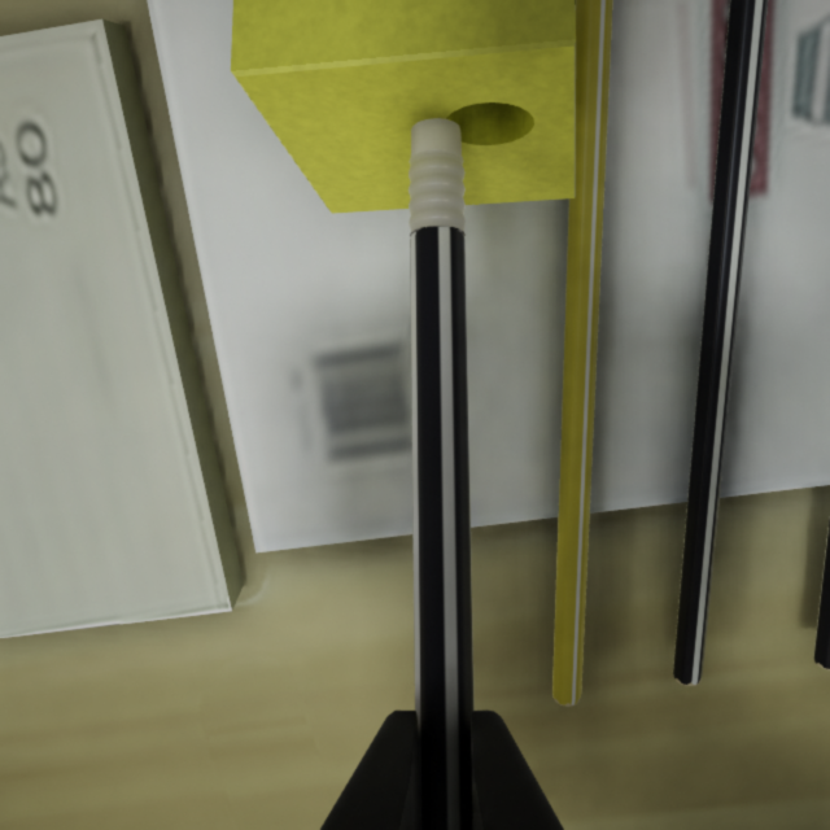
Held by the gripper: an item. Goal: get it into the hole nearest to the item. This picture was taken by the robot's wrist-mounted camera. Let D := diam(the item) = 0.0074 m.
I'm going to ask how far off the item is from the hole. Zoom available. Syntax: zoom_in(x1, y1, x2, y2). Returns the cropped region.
zoom_in(250, 0, 610, 360)
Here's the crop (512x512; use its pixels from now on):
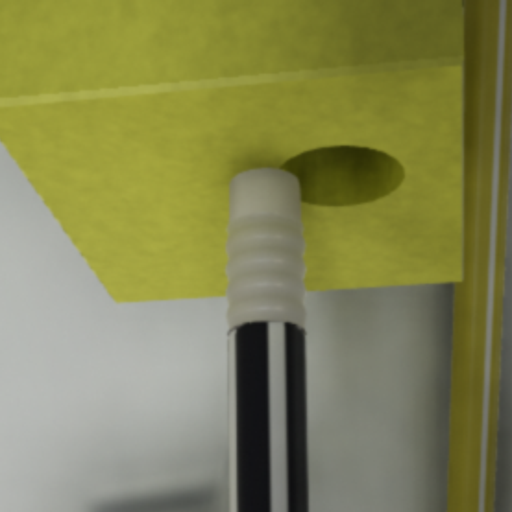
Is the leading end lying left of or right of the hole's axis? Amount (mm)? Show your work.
Leading end at x=264, y=178, hole at x=339, y=177
Gap along the axis ≈ 0.3 mm
Pushed straight in, it lands at x=264, y=175
Its miss has a component of 75.5 px left
Scale that way ≈ 10.72 px/mm
Offset = 75.5 / 10.72 = 7.0 mm
Answer: Left, 7.0 mm
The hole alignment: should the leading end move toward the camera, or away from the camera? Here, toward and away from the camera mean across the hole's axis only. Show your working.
Leading end at x=264, y=178, hole at x=339, y=177
Gap along the axis ≈ 0.3 mm
Pushed straight in, it lands at x=264, y=175
Its miss has a component of 3.5 px toward the camera
Scale that way ≈ 5.06 px/mm
Offset = 3.5 / 5.06 = 0.7 mm
Answer: Away
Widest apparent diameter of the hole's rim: 129 px
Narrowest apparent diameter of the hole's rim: 61 px
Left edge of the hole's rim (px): x=275, y=178
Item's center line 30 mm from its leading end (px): x=269, y=491
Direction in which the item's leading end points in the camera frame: [-0.01, -0.99, 0.15]
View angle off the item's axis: 64°
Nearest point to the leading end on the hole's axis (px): x=339, y=180
